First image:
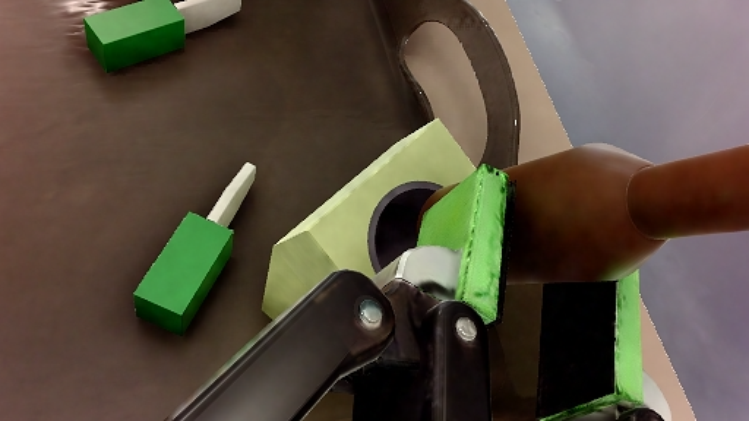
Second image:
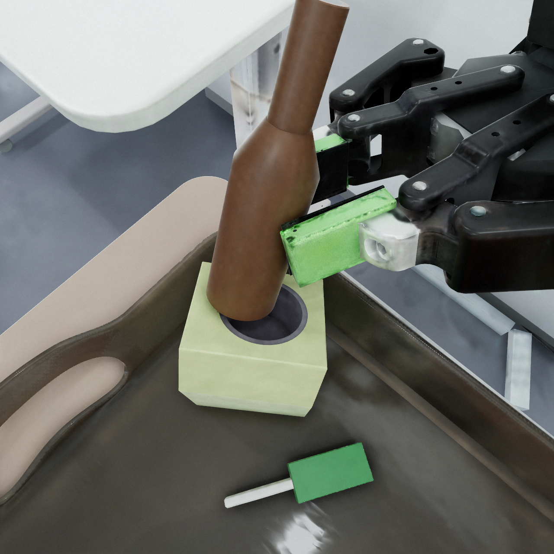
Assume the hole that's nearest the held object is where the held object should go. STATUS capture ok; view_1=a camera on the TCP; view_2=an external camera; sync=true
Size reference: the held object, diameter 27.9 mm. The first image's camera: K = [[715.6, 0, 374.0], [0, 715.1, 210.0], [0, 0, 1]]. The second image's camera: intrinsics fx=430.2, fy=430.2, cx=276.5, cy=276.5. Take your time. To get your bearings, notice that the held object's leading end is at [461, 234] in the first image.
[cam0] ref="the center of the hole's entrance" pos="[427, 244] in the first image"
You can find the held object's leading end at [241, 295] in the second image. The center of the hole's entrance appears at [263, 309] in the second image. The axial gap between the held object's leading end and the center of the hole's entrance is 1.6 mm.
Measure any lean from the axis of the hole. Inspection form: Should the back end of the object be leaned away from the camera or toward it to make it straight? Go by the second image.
The back end should be leaned 2° toward the camera.
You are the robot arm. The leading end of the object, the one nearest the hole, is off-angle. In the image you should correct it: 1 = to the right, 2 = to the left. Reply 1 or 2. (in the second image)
1
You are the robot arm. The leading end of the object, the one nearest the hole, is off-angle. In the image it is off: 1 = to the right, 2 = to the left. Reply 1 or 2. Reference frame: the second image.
2
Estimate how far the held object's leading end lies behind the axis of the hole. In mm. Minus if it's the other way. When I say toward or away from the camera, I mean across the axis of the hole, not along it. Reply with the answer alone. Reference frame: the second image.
4.0
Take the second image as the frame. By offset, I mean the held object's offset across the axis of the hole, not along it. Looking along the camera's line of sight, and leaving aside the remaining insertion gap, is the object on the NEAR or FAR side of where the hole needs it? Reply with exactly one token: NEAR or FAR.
FAR
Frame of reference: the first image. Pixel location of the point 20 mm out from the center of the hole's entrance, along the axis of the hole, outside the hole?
[467, 232]
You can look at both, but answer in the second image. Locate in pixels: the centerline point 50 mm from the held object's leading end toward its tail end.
[271, 187]
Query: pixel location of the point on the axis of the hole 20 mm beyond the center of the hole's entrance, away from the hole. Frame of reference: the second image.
[271, 272]
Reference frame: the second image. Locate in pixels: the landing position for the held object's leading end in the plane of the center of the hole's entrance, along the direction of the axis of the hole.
[240, 297]
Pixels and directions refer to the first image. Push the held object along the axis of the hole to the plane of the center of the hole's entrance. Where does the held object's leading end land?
[458, 235]
